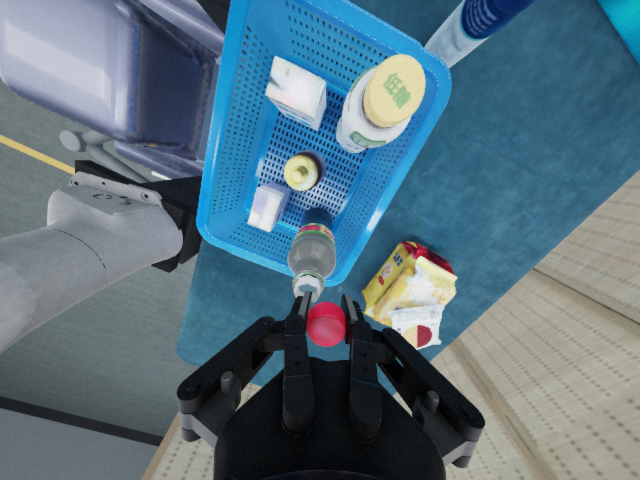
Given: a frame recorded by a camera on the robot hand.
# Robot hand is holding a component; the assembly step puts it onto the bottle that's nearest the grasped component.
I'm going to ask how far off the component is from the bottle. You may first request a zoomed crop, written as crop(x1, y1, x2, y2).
crop(280, 260, 400, 380)
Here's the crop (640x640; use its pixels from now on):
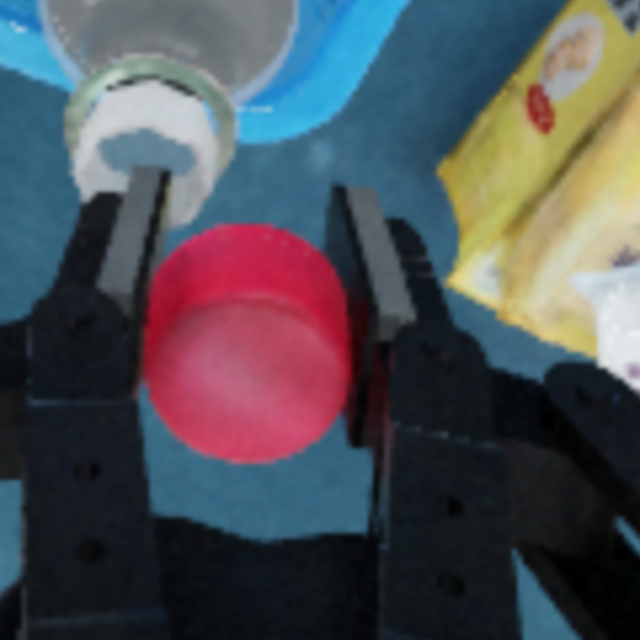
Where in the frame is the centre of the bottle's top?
(143, 179)
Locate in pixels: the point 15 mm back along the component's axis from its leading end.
(247, 378)
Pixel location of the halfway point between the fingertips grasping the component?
(247, 243)
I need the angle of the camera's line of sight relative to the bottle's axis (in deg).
39°
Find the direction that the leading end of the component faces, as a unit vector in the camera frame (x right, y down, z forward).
[0.03, -0.24, 0.97]
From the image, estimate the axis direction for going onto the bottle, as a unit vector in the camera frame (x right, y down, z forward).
[0.03, -0.39, 0.92]
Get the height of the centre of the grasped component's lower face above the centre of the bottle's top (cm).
2.50 cm
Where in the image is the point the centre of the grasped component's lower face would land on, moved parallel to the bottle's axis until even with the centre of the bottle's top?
(247, 202)
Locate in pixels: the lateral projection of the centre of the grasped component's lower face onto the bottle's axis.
(127, 285)
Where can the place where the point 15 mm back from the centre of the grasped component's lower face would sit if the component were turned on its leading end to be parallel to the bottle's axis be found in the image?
(246, 392)
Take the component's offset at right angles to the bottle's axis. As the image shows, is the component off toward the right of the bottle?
Yes
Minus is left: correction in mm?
-18.7 mm
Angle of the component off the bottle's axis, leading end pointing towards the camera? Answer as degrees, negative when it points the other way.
-9
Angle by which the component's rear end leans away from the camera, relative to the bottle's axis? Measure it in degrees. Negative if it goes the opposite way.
-9
